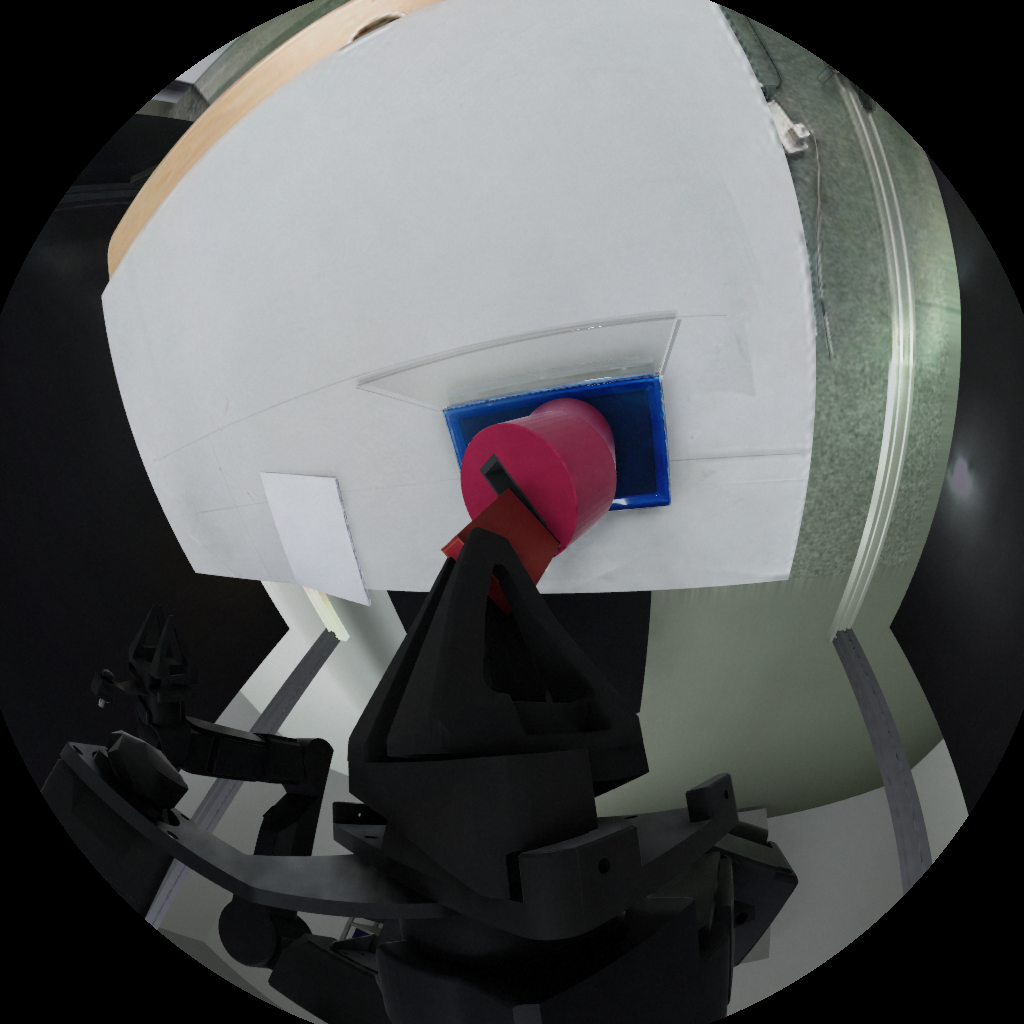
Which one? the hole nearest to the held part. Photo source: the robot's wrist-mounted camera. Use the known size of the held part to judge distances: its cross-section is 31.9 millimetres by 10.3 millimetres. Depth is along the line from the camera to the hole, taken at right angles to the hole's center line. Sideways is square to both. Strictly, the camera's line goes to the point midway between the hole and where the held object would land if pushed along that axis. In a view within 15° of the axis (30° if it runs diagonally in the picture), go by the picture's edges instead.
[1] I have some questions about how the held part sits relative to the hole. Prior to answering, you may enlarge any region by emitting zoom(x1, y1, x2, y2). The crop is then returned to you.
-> zoom(450, 430, 650, 630)
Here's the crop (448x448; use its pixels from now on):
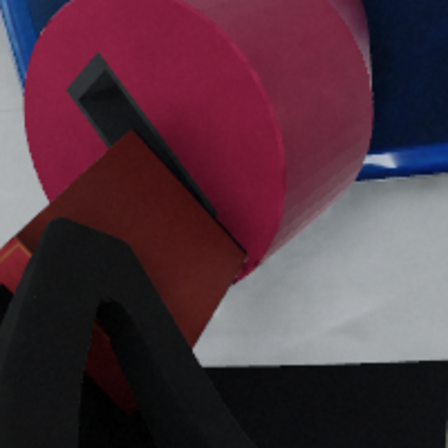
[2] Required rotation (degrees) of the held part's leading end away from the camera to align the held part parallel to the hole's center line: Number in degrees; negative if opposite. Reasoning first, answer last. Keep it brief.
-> Leading end at (174, 204)
10 mm back along its center line: (154, 229)
If it were straight, that would be at (142, 224)
The difference has a component of 7.4 px closer to the camera
At about 3.98 px/mm, that's 7.4 / 3.98 = 1.9 mm
Its rear end leans asin(1.9 / 10) = 11° that way, so its leading end points farther from the camera
So: -11
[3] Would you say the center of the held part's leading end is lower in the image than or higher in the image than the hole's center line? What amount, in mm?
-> 12.7 mm lower
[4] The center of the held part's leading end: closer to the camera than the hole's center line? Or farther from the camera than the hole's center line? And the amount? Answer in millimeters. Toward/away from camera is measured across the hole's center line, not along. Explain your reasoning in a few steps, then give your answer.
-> Leading end at (174, 204), hole at (138, 149)
Gap along the axis ≈ 6.7 mm
Pushed straight in, it lands at (194, 192)
Its miss has a component of 28.2 px closer to the camera
Scale that way ≈ 3.79 px/mm
Offset = 28.2 / 3.79 = 7.4 mm
So: 7.4 mm closer
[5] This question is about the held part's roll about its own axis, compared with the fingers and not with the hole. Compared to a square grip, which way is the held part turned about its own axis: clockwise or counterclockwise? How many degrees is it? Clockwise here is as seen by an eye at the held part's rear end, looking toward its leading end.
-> 0 degrees
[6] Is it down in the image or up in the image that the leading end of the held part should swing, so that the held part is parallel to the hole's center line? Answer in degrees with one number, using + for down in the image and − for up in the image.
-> 10
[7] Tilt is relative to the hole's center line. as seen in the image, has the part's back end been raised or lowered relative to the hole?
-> it's been lowered.
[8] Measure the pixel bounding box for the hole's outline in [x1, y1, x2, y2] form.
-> [78, 68, 203, 228]
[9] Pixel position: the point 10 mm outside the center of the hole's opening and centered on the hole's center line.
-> (106, 165)
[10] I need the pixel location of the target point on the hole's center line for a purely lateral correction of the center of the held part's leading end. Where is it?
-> (117, 159)
